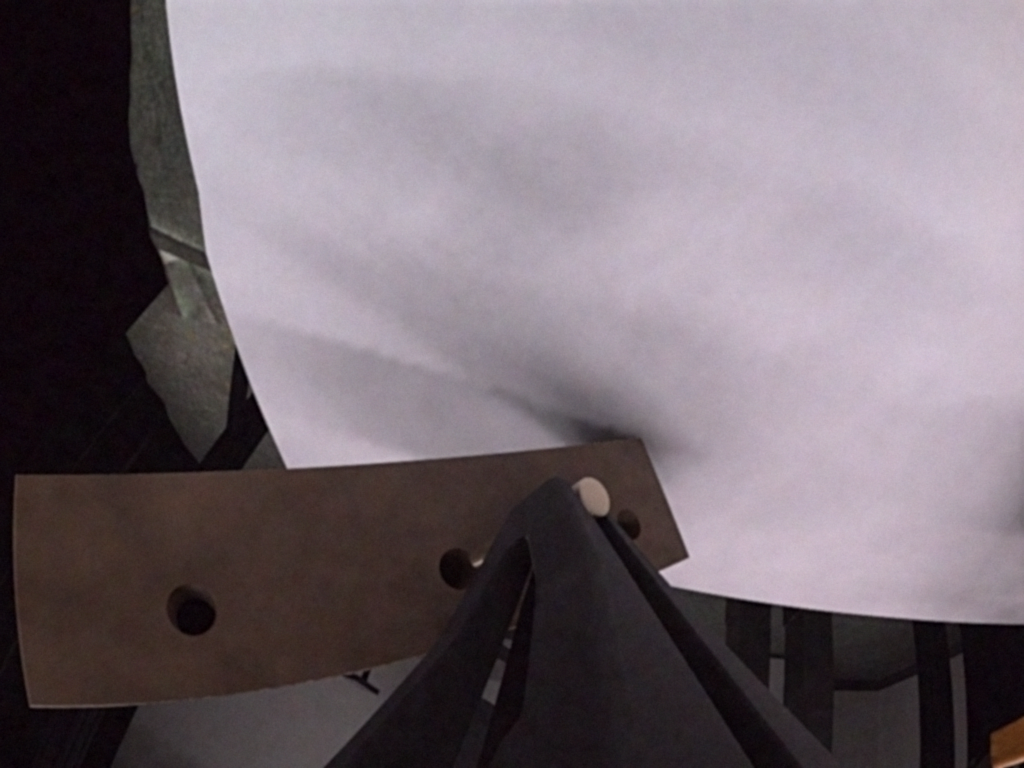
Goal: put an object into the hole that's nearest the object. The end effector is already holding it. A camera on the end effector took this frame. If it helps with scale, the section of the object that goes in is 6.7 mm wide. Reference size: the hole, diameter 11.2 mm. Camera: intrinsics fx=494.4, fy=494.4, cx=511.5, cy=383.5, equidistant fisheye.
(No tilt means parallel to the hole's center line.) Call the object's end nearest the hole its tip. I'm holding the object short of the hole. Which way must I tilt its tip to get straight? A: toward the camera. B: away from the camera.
B
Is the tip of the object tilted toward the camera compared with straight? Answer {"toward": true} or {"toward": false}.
{"toward": true}
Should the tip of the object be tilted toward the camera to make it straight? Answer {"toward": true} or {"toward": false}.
{"toward": false}
